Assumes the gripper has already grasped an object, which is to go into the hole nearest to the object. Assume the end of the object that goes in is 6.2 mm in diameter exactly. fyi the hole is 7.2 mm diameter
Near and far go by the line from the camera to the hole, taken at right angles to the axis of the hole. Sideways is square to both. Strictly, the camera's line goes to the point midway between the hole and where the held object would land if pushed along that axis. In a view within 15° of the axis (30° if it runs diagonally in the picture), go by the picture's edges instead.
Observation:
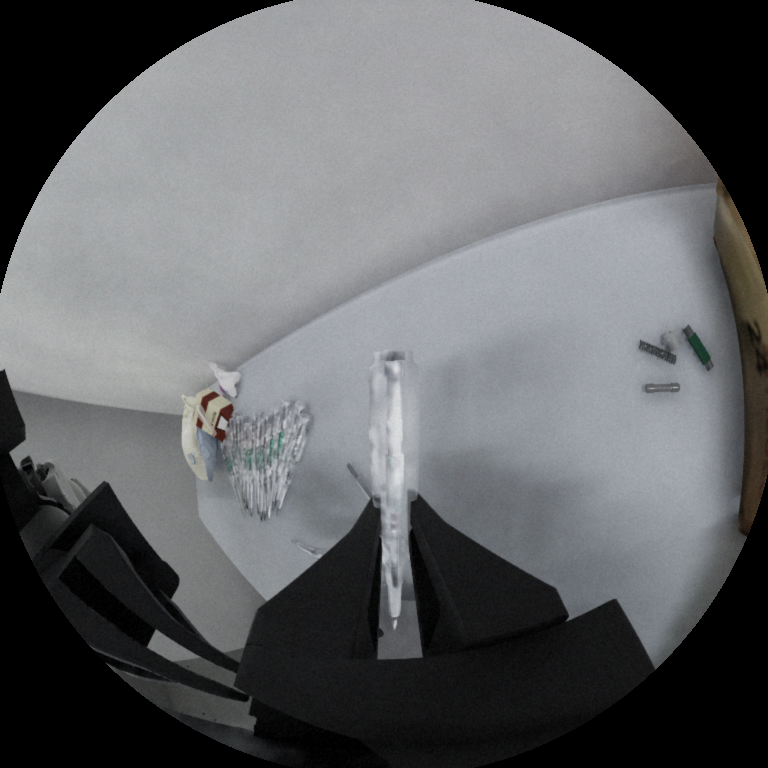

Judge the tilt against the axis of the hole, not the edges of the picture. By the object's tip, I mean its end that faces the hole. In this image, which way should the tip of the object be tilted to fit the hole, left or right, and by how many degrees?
Left, 17.1 degrees

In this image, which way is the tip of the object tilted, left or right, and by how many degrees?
Right, 17.1 degrees

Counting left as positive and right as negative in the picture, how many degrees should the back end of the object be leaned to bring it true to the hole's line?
-17.1°

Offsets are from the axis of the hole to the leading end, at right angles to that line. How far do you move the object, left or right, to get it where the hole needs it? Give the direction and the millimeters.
6.0 mm left

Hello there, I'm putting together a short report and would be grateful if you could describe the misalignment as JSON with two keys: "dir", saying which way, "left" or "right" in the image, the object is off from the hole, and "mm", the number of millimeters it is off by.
{"dir": "right", "mm": 6.0}

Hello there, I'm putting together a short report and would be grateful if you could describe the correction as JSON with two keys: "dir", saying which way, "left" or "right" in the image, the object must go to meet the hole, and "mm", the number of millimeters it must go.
{"dir": "left", "mm": 6.0}

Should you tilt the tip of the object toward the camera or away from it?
toward

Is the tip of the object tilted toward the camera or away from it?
away

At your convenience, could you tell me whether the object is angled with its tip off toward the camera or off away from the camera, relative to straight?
Away
